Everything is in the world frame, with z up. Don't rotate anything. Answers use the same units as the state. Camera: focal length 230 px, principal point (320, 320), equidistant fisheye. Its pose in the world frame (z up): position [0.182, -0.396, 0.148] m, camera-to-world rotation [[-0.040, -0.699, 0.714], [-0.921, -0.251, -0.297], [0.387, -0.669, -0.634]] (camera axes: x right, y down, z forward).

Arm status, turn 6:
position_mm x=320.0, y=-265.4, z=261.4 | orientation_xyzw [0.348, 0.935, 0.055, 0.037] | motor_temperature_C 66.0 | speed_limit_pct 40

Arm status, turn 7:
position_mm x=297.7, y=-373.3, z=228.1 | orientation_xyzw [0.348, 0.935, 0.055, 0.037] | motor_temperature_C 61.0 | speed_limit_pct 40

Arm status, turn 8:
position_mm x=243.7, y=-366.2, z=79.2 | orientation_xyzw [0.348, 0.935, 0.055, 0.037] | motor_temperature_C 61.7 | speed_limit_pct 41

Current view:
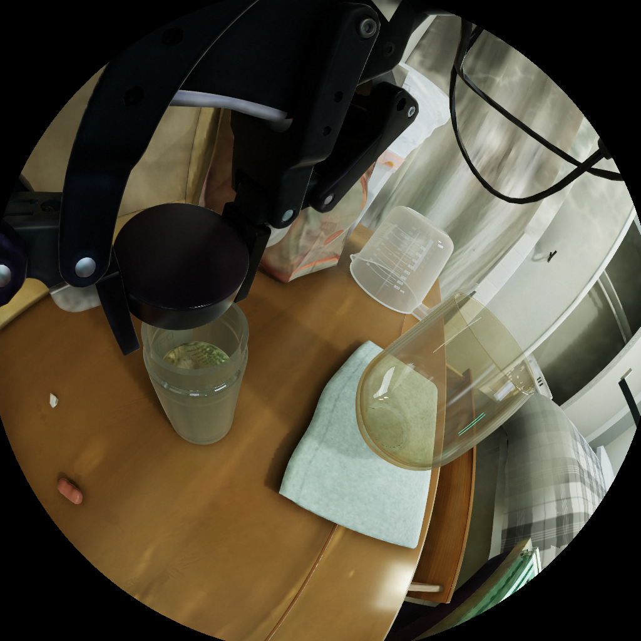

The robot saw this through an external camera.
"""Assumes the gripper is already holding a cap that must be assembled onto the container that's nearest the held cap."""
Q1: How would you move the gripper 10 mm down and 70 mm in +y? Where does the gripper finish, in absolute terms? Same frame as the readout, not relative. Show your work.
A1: Now at x=243.7, y=-366.2, z=79.2
Move by x=0.0, y=70.0, z=-10.0
x: 243.7 + 0.0 = 243.7
y: -366.2 + 70.0 = -296.2
z: 79.2 - 10.0 = 69.2
Answer: x=243.7, y=-296.2, z=69.2
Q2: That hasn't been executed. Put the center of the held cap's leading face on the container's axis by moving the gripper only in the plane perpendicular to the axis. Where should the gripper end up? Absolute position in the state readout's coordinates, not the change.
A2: x=234.0, y=-376.5, z=79.2
